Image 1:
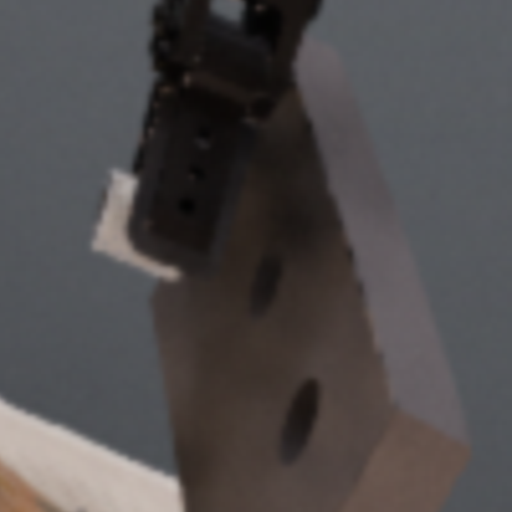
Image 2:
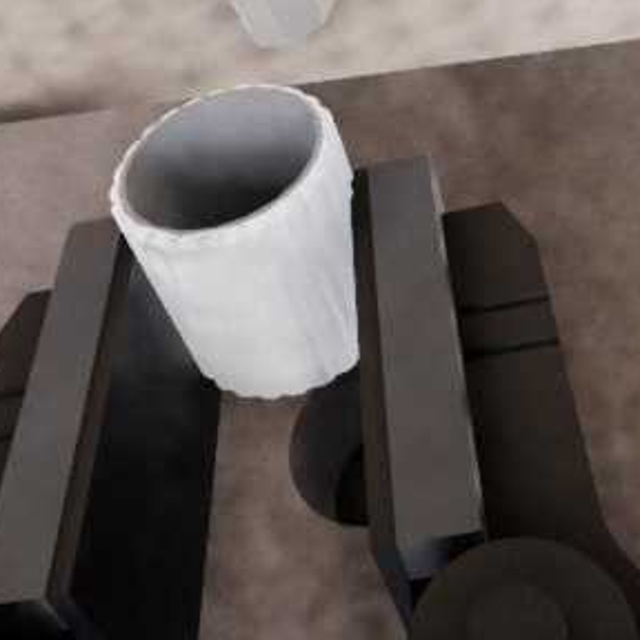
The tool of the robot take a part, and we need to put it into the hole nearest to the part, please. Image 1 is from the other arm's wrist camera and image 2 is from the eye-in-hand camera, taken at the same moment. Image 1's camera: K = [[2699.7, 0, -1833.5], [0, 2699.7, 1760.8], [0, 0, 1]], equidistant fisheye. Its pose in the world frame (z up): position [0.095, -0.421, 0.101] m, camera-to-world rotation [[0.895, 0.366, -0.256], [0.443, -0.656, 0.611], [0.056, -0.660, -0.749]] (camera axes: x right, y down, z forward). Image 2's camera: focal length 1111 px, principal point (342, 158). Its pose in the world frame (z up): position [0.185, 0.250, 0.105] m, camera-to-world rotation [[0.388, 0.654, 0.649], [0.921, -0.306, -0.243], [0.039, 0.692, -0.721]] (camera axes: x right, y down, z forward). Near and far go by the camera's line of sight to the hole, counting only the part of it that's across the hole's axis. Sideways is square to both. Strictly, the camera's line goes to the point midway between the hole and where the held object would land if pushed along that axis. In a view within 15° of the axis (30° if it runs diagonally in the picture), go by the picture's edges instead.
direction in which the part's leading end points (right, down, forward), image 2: [0.26, 0.73, 0.64]
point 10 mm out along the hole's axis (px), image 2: (340, 380)
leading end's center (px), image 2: (294, 321)
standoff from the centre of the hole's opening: 2.0 cm
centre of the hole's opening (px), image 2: (378, 432)
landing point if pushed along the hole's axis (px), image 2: (375, 430)
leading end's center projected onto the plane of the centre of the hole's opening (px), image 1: (266, 283)
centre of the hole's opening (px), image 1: (266, 281)
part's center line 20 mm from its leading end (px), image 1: (104, 209)
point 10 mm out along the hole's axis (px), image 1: (226, 262)
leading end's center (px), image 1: (187, 244)
